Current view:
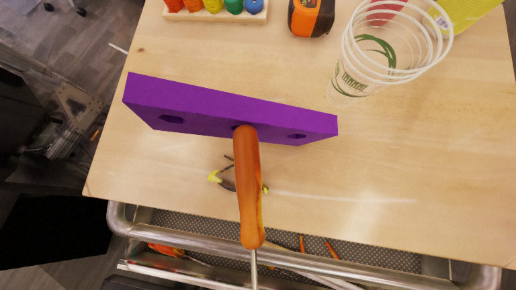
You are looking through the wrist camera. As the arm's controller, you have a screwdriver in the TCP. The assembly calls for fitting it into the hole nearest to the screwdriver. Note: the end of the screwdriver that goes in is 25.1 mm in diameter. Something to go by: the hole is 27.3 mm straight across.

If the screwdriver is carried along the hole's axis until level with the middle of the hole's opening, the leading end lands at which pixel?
x=244, y=124
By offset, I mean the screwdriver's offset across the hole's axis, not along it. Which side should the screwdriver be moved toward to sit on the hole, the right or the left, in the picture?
left
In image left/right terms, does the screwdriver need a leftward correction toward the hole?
Yes
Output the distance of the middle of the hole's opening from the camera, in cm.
17.9 cm
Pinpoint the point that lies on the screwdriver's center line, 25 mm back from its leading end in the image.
x=246, y=150
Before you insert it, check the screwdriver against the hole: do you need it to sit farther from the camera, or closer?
Farther
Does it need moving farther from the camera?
Yes.
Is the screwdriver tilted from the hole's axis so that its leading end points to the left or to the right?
left
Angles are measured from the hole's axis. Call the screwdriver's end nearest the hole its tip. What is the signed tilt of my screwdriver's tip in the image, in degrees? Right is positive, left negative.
-6°
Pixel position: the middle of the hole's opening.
x=242, y=129
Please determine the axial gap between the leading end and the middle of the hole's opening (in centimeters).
0.19
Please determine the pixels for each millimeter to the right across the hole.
0.9
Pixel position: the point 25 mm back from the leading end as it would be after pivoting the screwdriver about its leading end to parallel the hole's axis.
x=243, y=150
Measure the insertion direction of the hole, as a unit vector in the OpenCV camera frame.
[0.04, -0.98, 0.19]
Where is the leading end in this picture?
x=244, y=125
